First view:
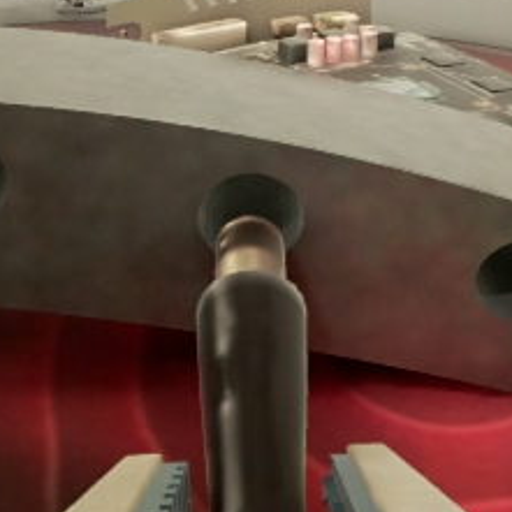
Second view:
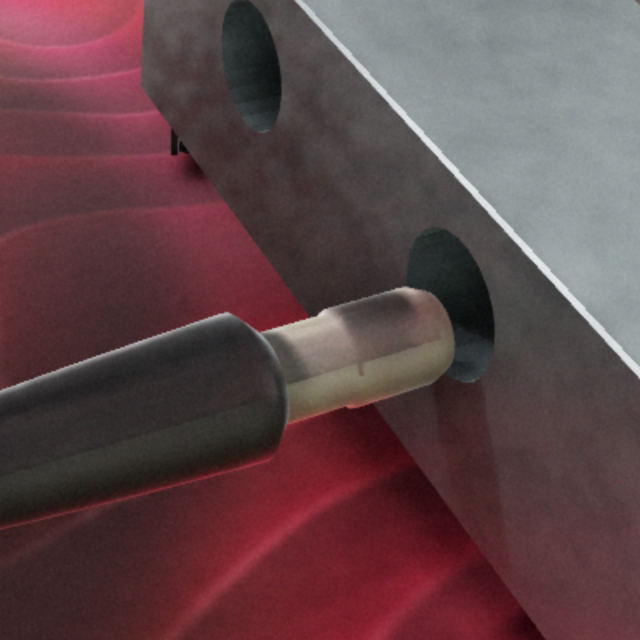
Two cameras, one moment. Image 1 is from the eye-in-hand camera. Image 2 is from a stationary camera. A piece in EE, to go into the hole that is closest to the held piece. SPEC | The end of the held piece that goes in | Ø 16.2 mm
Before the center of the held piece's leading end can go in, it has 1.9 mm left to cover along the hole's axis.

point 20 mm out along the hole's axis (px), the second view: (289,350)
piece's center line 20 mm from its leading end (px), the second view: (273,377)
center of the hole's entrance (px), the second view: (448,305)
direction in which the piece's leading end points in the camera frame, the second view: [0.88, -0.25, 0.41]
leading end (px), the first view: (249,239)
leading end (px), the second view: (432,330)
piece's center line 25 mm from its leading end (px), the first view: (250,321)
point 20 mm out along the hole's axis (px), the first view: (251,279)
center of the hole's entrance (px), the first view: (251,219)
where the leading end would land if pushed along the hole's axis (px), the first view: (249,234)

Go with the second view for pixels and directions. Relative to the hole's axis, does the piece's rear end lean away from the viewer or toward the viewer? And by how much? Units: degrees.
0 deg
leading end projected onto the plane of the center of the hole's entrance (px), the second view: (446,326)
